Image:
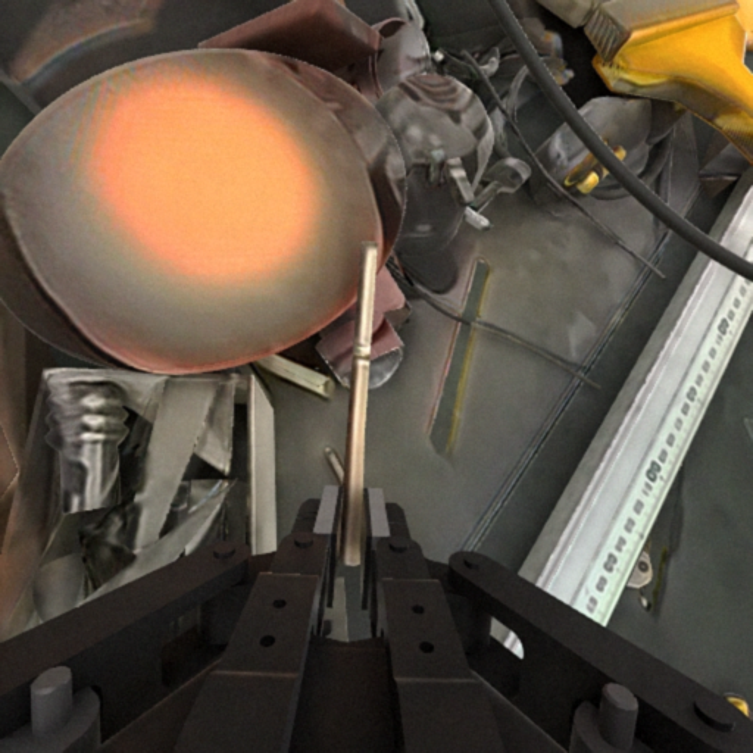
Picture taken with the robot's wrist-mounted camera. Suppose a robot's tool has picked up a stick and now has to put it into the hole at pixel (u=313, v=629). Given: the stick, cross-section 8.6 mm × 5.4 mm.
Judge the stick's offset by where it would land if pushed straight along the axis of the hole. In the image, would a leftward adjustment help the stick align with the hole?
Yes

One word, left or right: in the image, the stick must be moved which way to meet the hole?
left

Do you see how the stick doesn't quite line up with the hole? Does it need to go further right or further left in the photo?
It needs to go further left.

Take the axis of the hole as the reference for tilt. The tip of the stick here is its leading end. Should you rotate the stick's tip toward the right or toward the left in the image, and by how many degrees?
Toward the right, 7°

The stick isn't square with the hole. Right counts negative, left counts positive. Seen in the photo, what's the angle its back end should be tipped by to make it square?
7°

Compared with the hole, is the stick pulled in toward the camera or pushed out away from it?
Pushed out

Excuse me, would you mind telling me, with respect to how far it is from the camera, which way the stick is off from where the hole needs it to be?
Too far from the camera
